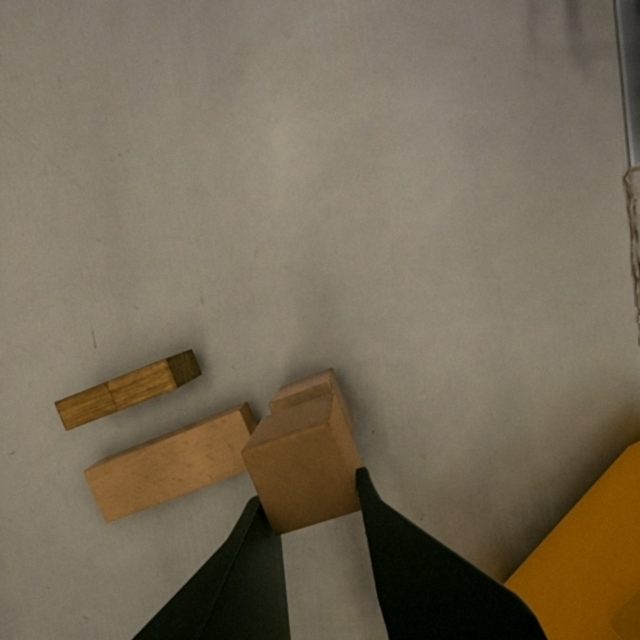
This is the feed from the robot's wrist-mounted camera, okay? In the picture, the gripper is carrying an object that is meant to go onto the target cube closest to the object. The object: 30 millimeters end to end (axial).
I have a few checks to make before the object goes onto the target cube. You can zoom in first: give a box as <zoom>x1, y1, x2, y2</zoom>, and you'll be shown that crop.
<zoom>200, 340, 400, 540</zoom>
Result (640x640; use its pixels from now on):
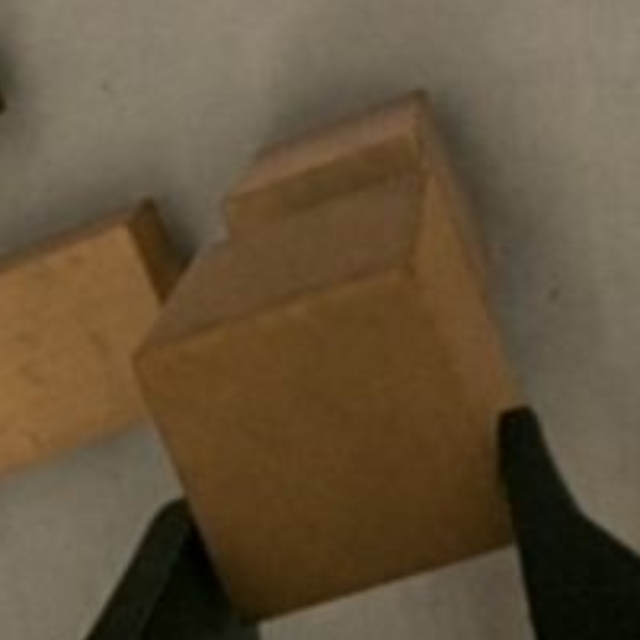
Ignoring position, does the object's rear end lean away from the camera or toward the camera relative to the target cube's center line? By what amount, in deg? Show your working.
If it were straight, the object would be seen about 22° from end-on
It's seen about 24° from end-on
Its rear end leans 24 - 22 = 2° away from the camera, so its leading end points toward the camera
Answer: away, 2 degrees
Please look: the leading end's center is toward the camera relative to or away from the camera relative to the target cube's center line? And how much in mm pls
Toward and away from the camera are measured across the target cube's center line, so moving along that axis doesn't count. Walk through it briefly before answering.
Leading end at (358, 319), target cube at (353, 265)
Gap along the axis ≈ 23.2 mm
Pushed straight on, it lands at (376, 255)
Its miss has a component of 16.4 px toward the camera
Scale that way ≈ 7.03 px/mm
Offset = 16.4 / 7.03 = 2.3 mm
Answer: toward, 2.3 mm
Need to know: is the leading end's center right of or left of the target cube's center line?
right
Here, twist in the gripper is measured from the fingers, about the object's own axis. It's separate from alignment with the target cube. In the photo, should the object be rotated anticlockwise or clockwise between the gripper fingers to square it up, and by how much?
It should be rotated 3° clockwise between the fingers.
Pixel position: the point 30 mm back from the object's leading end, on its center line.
(324, 451)
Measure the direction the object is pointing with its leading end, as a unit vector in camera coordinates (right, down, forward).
[0.09, -0.11, 0.99]
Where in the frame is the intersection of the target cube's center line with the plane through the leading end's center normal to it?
(332, 331)
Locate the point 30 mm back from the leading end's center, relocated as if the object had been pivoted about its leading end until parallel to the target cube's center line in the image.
(326, 441)
